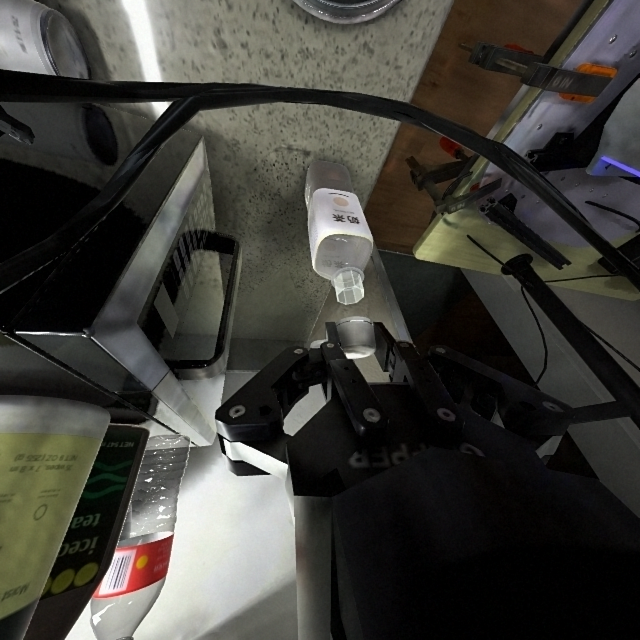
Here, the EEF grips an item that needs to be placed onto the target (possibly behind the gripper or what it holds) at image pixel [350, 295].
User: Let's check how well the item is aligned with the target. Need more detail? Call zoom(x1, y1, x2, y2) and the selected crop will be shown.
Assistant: zoom(300, 230, 430, 360)
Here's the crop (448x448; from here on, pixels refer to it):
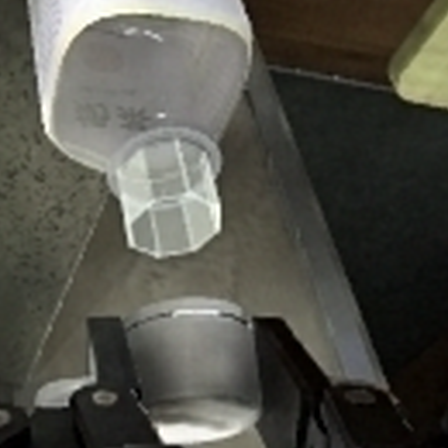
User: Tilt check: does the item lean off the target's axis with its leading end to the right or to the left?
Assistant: right
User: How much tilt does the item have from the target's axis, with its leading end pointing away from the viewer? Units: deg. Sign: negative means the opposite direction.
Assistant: -6
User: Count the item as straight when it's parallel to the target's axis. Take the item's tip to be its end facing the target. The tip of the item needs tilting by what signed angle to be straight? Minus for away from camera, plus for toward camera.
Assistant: -6°
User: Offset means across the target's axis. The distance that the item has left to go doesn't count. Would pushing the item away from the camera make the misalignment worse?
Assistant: No
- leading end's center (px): (183, 328)
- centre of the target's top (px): (174, 227)
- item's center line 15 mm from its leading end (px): (188, 390)
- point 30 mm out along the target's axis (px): (195, 322)
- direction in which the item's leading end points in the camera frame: [-0.01, -0.90, 0.44]
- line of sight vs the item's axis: 66 degrees
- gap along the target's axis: 36.4 mm
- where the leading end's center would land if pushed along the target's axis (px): (157, 207)
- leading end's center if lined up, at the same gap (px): (200, 345)
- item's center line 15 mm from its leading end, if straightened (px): (195, 386)
